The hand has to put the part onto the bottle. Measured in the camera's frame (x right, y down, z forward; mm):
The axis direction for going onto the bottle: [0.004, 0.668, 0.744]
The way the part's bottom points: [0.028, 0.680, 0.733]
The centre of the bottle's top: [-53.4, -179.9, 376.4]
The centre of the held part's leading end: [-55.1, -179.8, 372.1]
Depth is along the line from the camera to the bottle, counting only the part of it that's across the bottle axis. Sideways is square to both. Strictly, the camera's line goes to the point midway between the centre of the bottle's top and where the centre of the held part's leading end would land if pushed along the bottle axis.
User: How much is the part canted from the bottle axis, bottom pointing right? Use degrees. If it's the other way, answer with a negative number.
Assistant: 1

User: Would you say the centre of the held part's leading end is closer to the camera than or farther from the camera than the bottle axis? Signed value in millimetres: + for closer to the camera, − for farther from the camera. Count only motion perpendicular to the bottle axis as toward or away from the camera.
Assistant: 2.7

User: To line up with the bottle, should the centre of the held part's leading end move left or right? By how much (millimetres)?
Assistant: right, 2.0 mm

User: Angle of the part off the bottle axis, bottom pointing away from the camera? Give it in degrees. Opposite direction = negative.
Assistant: -1
